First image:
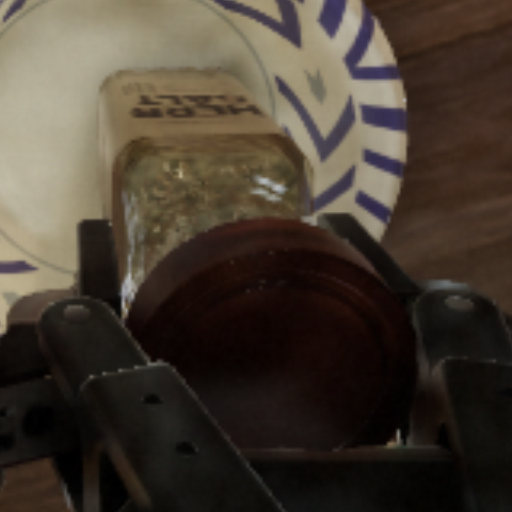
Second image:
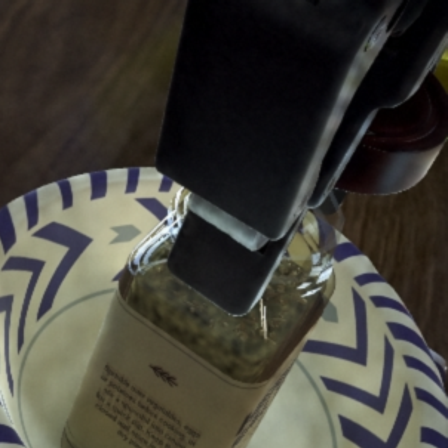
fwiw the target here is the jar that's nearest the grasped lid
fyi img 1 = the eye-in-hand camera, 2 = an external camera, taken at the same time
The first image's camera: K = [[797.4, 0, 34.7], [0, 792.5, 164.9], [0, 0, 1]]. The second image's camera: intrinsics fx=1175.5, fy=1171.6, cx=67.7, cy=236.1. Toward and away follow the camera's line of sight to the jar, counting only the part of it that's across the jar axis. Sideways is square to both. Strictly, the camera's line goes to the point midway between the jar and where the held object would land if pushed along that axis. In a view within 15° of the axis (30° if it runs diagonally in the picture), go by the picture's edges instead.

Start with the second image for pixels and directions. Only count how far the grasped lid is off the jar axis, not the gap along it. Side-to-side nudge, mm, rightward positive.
-5.6 mm

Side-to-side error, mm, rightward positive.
5.6 mm
